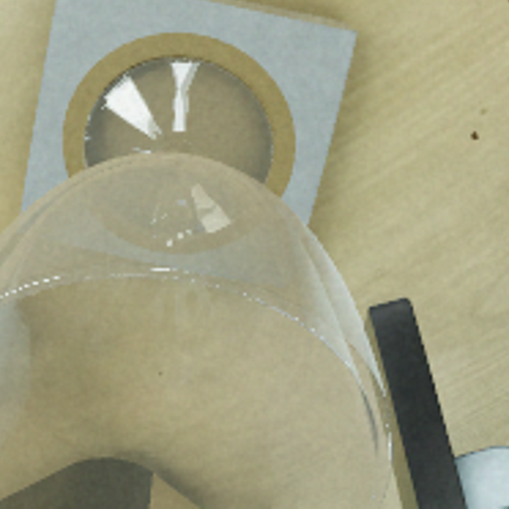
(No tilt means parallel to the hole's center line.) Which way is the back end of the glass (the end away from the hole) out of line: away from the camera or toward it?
Toward it

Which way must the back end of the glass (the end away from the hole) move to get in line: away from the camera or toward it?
Away from the camera
